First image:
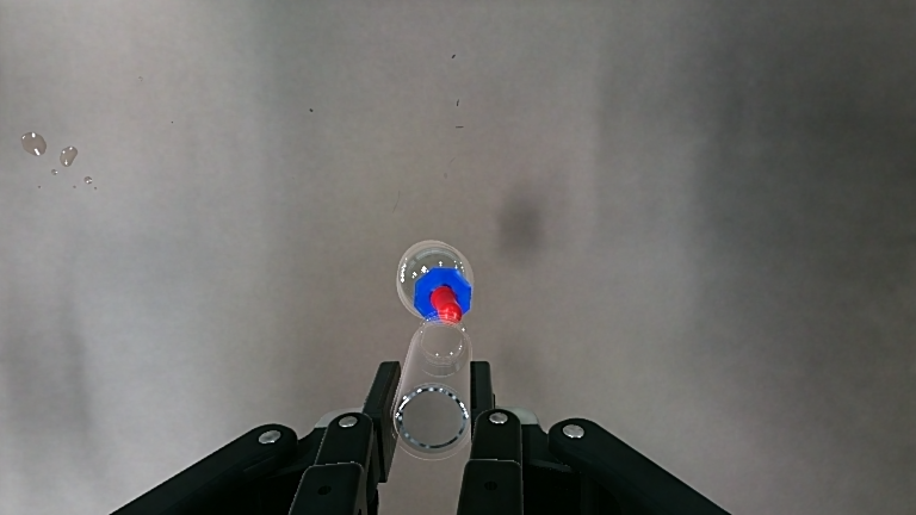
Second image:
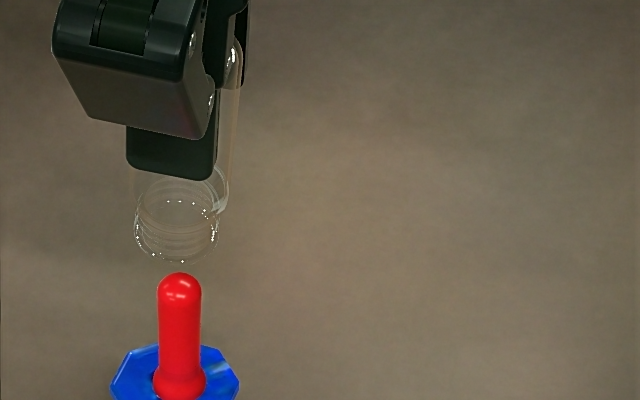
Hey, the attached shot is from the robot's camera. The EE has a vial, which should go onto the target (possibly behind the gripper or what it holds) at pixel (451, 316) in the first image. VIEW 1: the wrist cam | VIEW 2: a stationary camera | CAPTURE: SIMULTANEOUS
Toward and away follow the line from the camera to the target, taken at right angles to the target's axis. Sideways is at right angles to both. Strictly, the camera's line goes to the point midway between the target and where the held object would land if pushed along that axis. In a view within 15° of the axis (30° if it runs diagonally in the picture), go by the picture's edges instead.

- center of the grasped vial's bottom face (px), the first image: (442, 332)
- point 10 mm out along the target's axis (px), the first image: (454, 321)
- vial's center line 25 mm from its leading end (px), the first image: (440, 355)
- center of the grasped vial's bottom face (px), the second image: (176, 234)
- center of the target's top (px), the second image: (179, 279)
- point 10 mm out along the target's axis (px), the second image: (179, 254)
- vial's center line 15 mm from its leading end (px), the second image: (178, 199)
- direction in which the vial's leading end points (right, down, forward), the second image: [-0.10, 0.62, 0.78]
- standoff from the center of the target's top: 25 mm
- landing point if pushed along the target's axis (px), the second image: (176, 298)
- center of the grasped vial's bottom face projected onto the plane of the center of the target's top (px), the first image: (438, 319)
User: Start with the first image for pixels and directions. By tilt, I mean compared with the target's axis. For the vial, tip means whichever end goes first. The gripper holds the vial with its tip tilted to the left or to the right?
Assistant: The tip is tilted to the right.
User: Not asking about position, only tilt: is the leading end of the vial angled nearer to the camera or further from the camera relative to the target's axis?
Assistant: nearer
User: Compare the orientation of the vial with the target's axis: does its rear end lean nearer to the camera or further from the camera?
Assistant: further
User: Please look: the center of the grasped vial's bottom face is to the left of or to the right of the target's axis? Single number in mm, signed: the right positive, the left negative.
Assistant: -7
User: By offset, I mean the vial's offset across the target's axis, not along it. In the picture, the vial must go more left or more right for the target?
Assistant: More right
